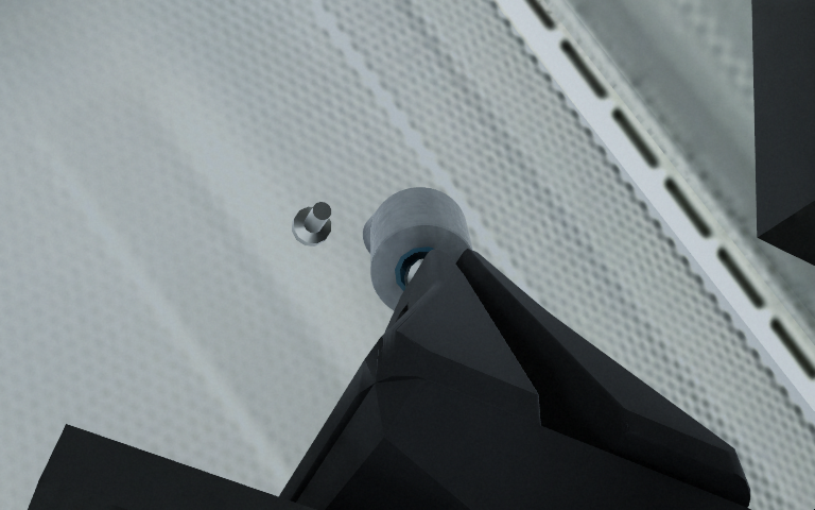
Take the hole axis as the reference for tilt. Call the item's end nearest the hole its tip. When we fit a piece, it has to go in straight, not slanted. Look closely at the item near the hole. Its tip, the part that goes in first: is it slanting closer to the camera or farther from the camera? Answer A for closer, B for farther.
B
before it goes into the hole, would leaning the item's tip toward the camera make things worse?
no
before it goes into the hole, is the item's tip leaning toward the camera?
no
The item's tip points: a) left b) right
a
